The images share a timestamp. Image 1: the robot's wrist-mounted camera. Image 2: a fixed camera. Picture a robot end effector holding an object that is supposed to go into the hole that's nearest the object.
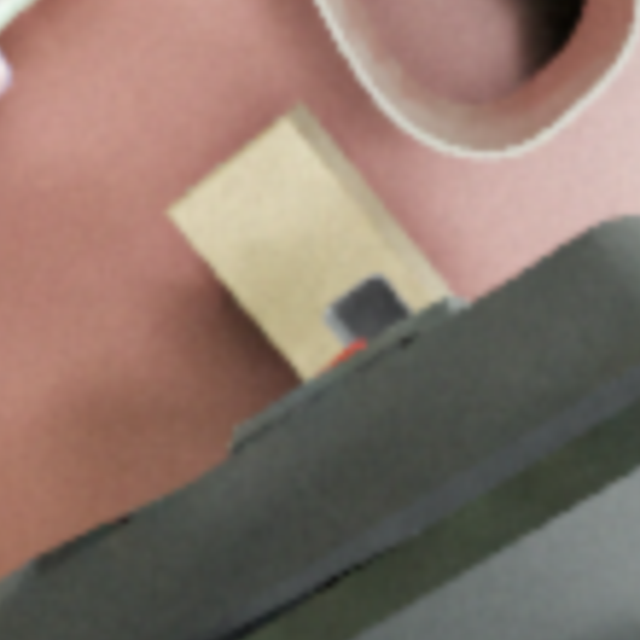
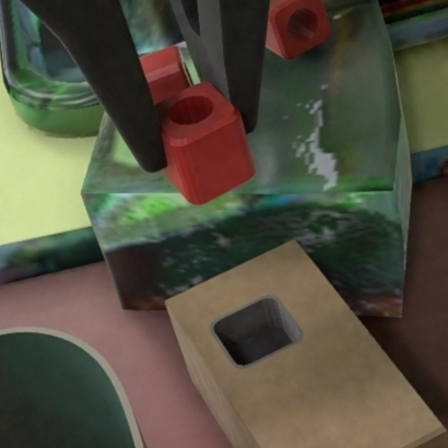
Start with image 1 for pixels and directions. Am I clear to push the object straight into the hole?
Not yet. Roll the object 3° clockwise, as seen from its rear end. Then guide it straight in.
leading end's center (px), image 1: (358, 389)
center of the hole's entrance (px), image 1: (371, 321)
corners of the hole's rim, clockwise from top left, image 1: (321, 314), (378, 272), (422, 327), (366, 369)
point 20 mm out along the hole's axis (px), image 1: (363, 359)
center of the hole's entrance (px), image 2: (255, 331)
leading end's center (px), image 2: (211, 175)
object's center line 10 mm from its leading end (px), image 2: (194, 121)
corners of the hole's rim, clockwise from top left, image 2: (209, 324), (272, 294), (303, 337), (239, 369)
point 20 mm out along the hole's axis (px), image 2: (231, 242)
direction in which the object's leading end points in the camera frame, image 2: [0.17, 0.69, 0.70]
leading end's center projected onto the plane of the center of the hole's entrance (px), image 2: (254, 331)
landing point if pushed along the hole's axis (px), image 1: (373, 319)
